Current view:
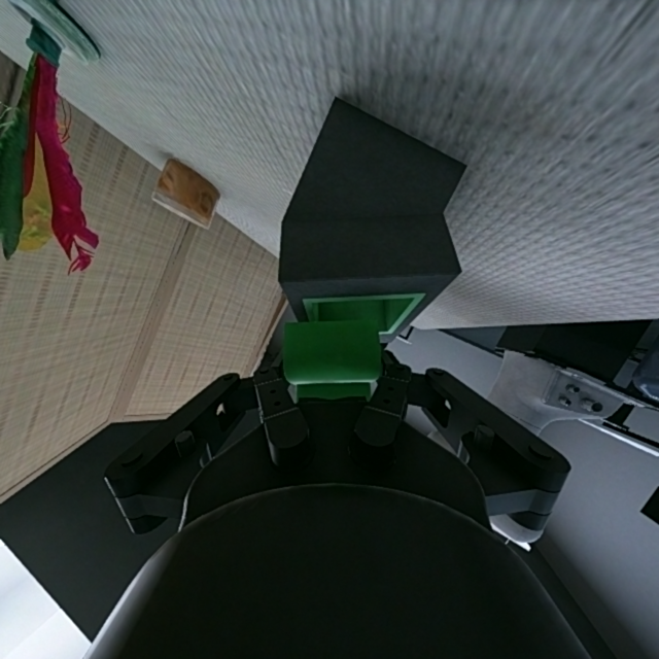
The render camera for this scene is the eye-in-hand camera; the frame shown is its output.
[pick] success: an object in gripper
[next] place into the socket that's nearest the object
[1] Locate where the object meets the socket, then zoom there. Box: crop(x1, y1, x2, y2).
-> crop(180, 220, 460, 500)
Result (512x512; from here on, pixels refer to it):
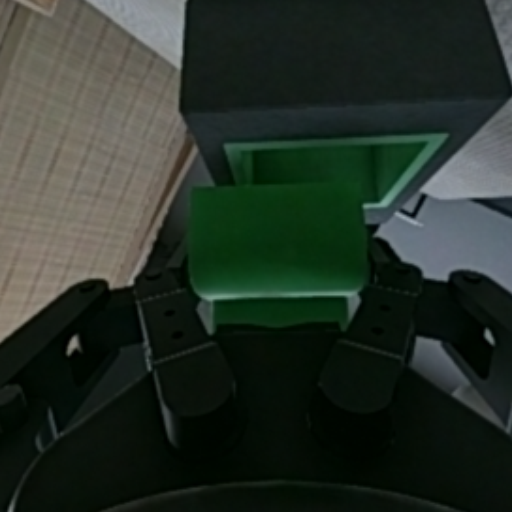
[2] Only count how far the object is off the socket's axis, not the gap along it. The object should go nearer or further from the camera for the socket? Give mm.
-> Nearer, 10.4 mm.
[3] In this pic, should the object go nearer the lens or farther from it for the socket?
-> Nearer
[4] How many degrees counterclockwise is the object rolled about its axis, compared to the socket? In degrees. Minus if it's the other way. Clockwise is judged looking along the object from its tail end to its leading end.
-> 0
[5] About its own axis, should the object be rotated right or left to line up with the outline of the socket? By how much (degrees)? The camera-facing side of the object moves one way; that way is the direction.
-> 0°
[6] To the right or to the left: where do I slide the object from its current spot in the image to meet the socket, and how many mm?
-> To the right, 21.2 mm
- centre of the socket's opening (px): (323, 182)
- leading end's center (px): (276, 211)
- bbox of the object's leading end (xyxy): [189, 181, 361, 231]
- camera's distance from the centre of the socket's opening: 15.1 cm
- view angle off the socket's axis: 68°
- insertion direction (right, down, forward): [-0.04, -0.94, 0.34]
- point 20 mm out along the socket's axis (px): (327, 228)
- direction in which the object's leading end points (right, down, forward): [-0.02, -0.94, 0.35]
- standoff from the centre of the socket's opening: 8.2 mm
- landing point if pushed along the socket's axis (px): (275, 194)
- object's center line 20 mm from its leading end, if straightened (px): (278, 255)
